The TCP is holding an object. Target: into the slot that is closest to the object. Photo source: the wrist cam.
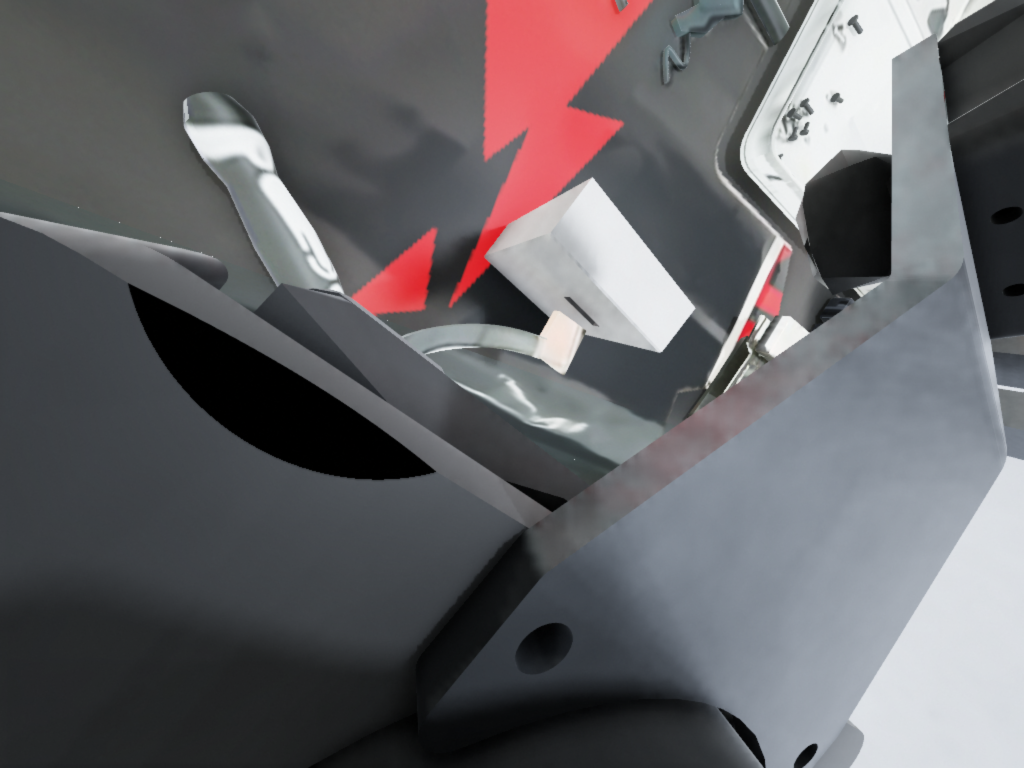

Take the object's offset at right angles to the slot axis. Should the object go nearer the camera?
No
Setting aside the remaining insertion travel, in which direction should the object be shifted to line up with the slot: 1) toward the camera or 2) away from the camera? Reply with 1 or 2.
2
